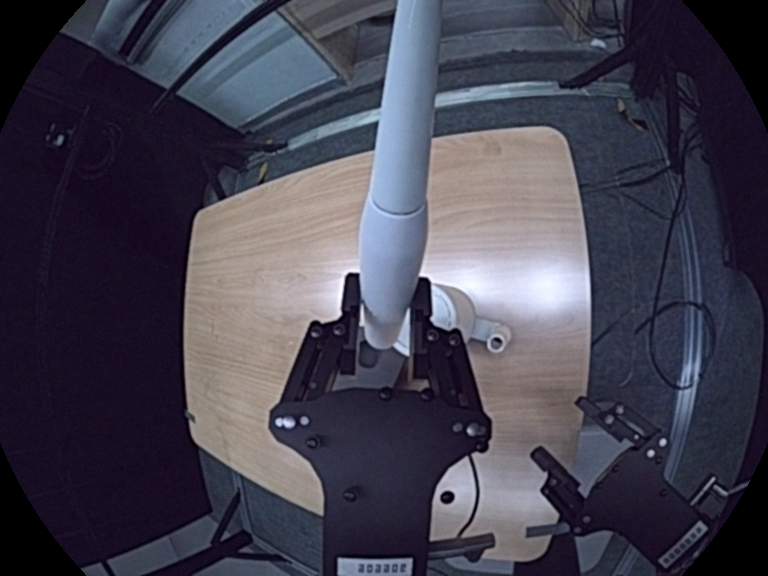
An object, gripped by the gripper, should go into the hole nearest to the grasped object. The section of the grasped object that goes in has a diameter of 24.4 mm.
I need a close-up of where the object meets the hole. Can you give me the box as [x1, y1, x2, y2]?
[320, 270, 450, 400]
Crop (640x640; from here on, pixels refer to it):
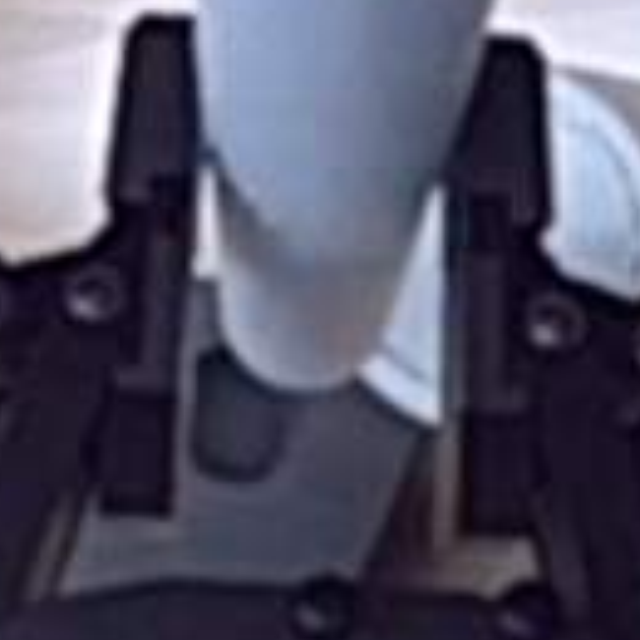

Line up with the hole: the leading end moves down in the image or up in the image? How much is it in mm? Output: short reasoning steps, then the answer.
Leading end at [306, 310], hole at [235, 413]
Gap along the axis ≈ 97.2 mm
Pushed straight in, it lands at [206, 409]
Its miss has a component of 2.7 px up in the image
Scale that way ≈ 4.63 px/mm
Offset = 2.7 / 4.63 = 0.6 mm
Answer: 0.6 mm down

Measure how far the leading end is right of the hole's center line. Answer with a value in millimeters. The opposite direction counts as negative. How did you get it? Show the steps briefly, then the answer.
Leading end at [306, 310], hole at [235, 413]
Gap along the axis ≈ 97.2 mm
Pushed straight in, it lands at [206, 409]
Its miss has a component of 29.3 px left
Scale that way ≈ 4.67 px/mm
Offset = 29.3 / 4.67 = 6.3 mm
Answer: -6.3

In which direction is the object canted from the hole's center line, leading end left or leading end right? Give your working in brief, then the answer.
Leading end at [306, 310]
50 mm back along its center line: [319, 199]
If it were straight, that would be at [403, 213]
The difference has a component of 81.7 px left
At about 8.62 px/mm, that's 81.7 / 8.62 = 9.5 mm
Its tail end leans asin(9.5 / 50) = 11° that way, so its leading end points right
Answer: right
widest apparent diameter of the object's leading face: 165 px
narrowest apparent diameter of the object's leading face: 158 px
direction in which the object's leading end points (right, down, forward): [-0.03, 0.40, 0.92]
